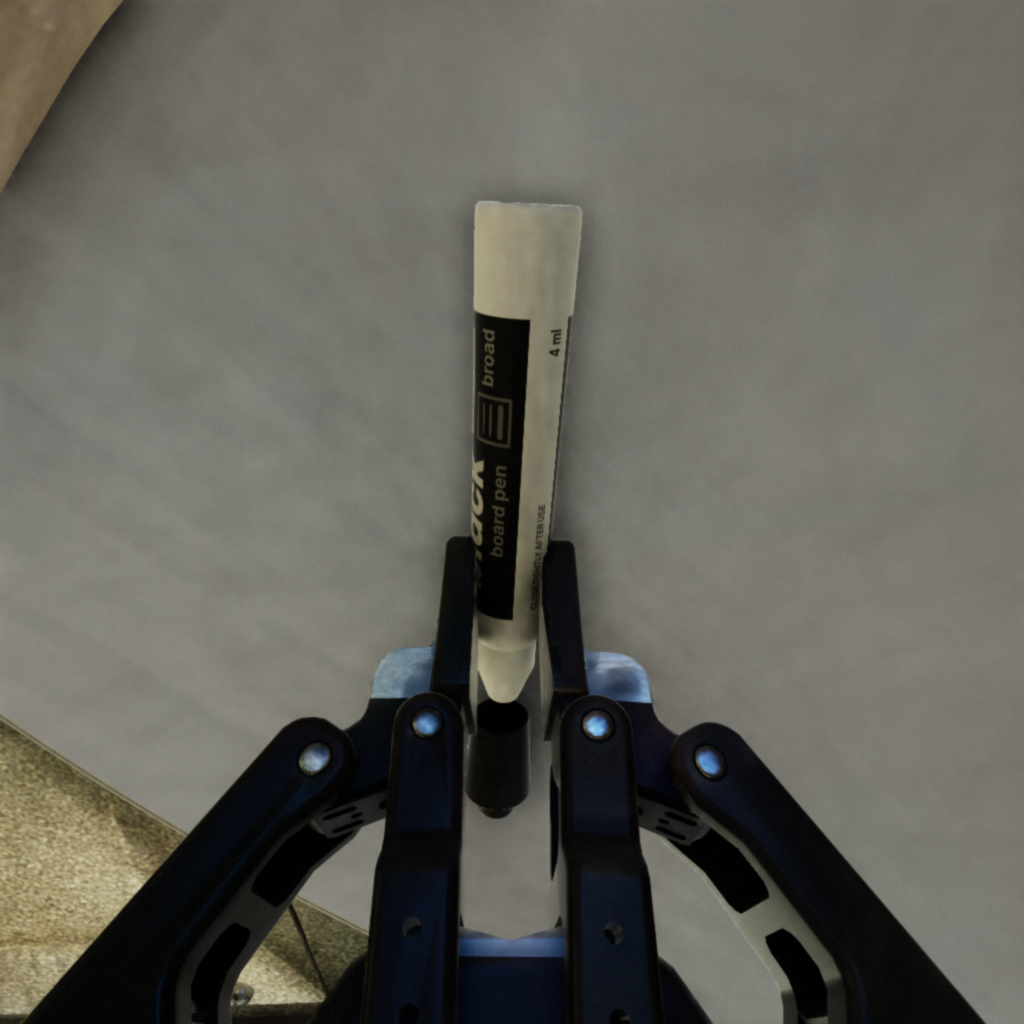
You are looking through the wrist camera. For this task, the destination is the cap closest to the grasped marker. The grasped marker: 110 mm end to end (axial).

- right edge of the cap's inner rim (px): (528, 717)
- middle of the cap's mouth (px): (500, 716)
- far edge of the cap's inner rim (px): (501, 699)

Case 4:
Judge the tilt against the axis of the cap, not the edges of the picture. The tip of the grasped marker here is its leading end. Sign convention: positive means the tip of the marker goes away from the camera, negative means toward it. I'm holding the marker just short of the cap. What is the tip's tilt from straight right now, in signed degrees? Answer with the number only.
7

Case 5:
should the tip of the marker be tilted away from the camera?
no
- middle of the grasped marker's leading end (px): (503, 691)
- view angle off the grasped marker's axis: 47°

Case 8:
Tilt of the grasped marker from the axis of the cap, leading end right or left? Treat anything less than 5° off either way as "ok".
ok
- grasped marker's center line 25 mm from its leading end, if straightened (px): (508, 602)
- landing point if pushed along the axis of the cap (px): (501, 726)
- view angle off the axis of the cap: 52°
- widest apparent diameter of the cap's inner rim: 54 px
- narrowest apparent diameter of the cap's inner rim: 35 px

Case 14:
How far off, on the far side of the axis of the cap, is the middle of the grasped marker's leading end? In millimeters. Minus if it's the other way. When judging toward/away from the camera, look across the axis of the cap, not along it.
-4
